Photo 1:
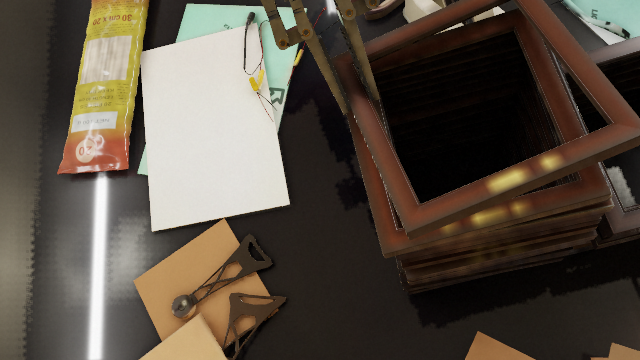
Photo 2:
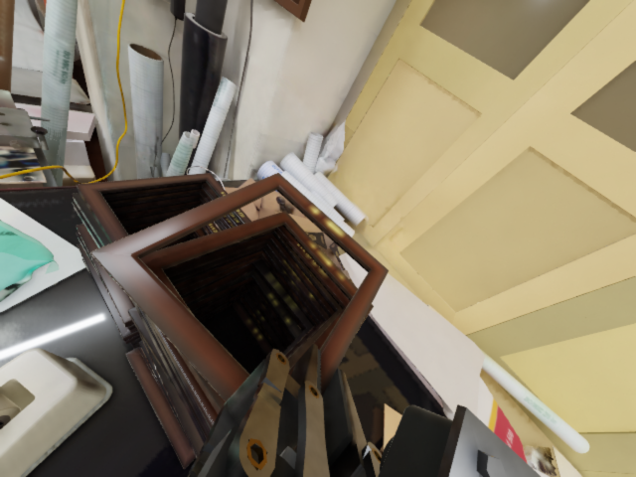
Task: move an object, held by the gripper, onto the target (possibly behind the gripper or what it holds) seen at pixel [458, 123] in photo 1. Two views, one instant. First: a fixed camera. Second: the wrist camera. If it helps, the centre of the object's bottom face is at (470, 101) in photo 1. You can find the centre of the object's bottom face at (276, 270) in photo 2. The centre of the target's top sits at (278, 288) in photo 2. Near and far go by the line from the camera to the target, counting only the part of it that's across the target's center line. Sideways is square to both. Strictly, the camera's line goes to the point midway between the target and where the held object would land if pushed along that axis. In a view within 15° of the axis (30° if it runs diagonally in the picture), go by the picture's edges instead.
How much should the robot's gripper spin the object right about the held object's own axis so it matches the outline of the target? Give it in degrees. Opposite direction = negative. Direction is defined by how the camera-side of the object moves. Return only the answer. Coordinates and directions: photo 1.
-8

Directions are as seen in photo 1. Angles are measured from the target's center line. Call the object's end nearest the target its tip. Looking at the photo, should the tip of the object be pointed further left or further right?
It should be pointed further left.

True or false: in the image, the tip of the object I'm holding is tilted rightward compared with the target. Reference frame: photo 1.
True

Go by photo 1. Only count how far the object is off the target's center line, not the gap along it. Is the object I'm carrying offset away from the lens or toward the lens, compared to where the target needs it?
It's offset away from the lens.

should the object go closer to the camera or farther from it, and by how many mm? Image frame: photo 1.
closer to the camera, 7.8 mm

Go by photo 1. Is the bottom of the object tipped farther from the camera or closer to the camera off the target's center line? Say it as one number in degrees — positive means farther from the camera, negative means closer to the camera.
-8

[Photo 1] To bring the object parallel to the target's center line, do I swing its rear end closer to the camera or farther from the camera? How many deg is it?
8 deg closer
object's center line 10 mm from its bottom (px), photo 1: (469, 93)
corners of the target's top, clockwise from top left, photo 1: (333, 65), (527, 4), (612, 194), (382, 254)
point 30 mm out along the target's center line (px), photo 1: (459, 106)
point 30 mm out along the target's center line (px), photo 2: (290, 273)
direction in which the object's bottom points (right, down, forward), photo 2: [-0.39, 0.55, 0.74]
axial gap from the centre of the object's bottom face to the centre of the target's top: 23.2 mm
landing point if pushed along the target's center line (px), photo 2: (269, 282)
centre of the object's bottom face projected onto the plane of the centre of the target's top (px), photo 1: (469, 114)
